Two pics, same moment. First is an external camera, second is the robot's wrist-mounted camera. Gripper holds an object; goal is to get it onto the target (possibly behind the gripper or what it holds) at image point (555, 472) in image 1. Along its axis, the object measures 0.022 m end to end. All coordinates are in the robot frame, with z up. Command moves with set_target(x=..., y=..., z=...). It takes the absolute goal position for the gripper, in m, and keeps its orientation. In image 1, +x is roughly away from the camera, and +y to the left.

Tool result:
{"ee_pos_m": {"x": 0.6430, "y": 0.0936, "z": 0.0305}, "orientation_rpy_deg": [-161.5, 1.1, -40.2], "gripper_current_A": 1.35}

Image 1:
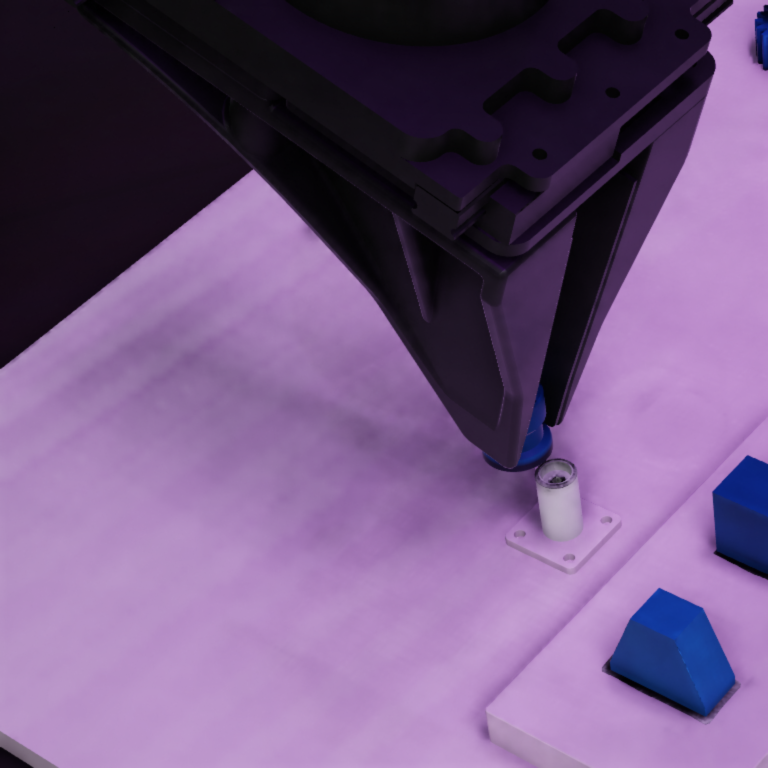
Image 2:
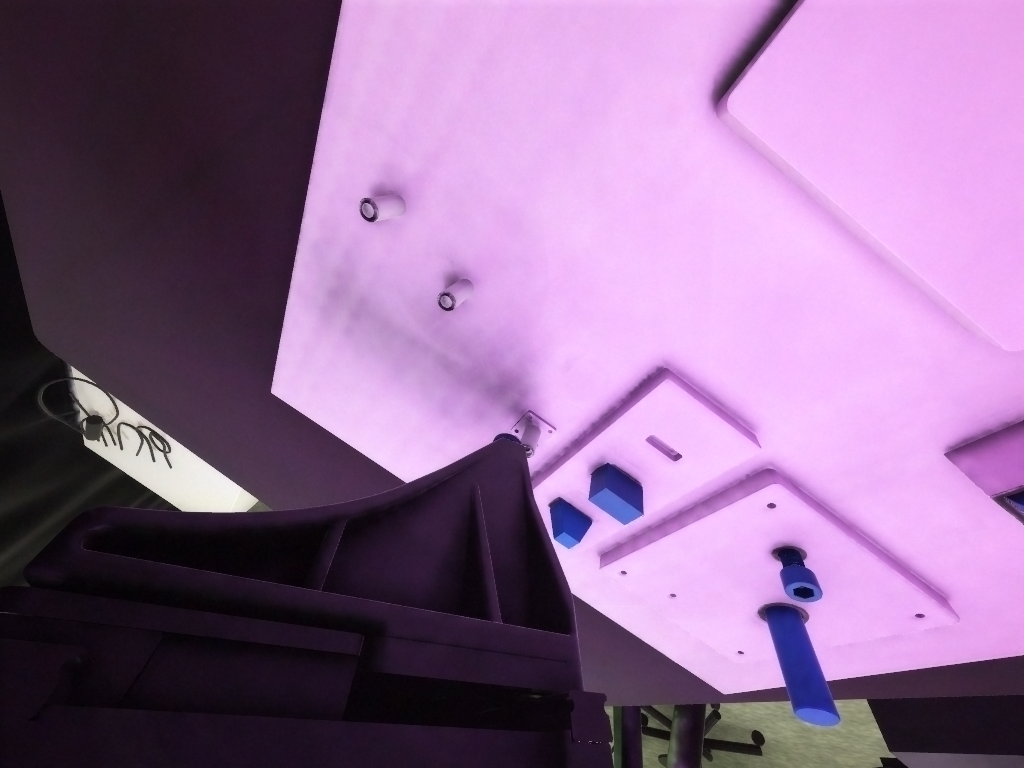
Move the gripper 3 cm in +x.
set_target(x=0.6730, y=0.0936, z=0.0305)
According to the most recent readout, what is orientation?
[-161.5, 1.1, -40.2]
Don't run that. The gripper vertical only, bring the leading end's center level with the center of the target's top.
set_target(x=0.6430, y=0.0936, z=0.0283)
